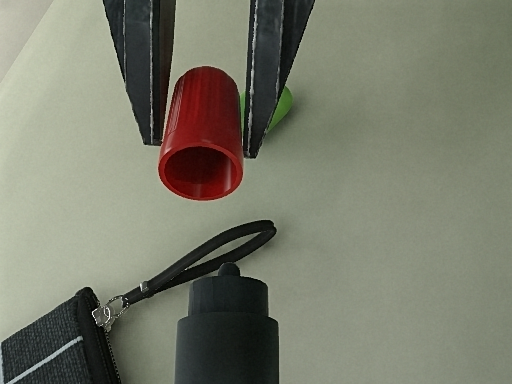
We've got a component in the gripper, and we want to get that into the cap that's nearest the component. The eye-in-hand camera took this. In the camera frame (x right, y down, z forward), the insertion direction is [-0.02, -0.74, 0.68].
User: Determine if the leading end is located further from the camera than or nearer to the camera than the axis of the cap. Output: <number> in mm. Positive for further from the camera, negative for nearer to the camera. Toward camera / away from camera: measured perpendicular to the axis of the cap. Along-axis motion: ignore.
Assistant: 0.2

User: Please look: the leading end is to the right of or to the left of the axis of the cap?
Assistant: right

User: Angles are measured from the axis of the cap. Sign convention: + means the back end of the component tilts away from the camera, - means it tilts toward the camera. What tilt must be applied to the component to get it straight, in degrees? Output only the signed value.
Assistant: -15.2

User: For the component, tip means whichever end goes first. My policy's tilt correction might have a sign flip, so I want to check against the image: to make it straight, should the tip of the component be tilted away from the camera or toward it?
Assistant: The tip should be tilted away from the camera.

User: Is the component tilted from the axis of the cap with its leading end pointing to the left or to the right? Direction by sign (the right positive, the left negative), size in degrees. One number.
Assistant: -0.8

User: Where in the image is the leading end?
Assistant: (229, 262)

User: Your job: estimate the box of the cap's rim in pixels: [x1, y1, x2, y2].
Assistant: [164, 146, 237, 197]

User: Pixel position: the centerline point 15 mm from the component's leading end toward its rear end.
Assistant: (227, 339)

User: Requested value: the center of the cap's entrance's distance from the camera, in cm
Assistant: 12.0 cm

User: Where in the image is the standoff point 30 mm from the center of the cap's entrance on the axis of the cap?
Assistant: (192, 285)

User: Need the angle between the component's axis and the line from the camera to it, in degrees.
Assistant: 70.3

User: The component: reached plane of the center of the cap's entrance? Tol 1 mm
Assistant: no

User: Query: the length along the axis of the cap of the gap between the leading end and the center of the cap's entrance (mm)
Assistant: 24.3

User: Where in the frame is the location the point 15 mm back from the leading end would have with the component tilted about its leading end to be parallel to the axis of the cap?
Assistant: (227, 332)

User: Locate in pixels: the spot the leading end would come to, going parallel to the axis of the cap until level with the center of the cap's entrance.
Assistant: (230, 175)
